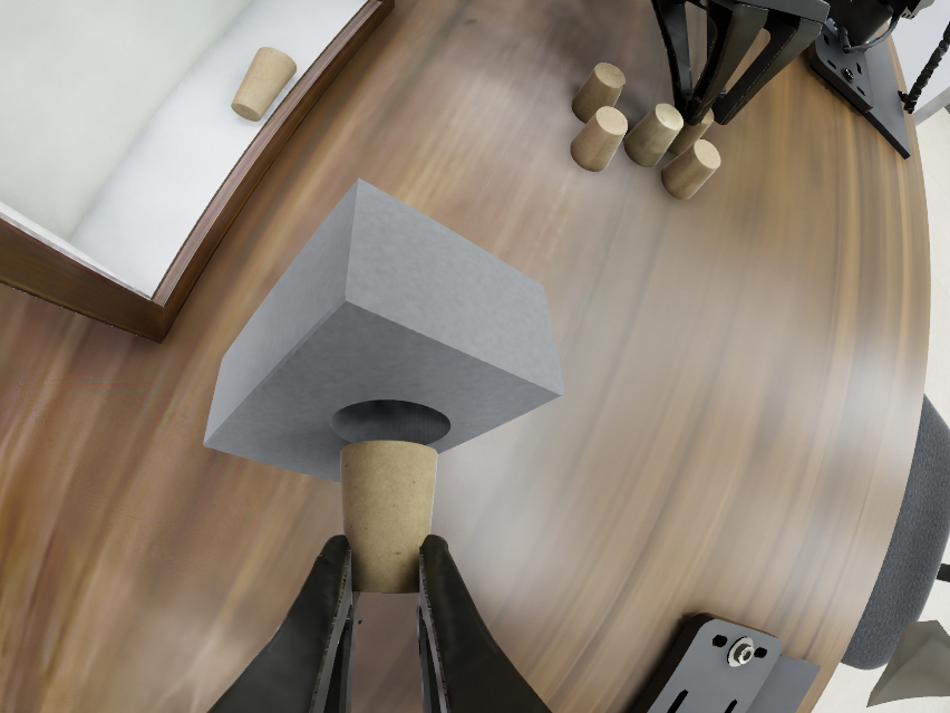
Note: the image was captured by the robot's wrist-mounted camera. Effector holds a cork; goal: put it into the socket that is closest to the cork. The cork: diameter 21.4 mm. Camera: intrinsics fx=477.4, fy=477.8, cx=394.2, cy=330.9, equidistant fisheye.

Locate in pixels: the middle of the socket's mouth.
(390, 427)
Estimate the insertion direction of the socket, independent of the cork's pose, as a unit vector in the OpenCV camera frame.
[0.02, -0.81, 0.58]
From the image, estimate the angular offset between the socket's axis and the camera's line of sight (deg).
66°
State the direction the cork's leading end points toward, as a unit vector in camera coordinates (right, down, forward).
[0.02, -0.87, 0.49]
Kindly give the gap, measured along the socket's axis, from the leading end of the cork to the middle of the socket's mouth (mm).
4.9 mm
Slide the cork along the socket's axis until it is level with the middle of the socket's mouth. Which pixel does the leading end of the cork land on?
(389, 432)
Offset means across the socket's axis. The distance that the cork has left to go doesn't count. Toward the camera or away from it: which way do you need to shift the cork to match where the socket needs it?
Toward
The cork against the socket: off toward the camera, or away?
away
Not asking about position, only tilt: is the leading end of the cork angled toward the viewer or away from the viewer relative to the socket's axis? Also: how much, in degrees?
Toward, 6°
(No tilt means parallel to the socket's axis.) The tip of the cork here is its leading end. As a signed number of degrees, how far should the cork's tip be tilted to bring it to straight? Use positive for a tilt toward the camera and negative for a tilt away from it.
-6°
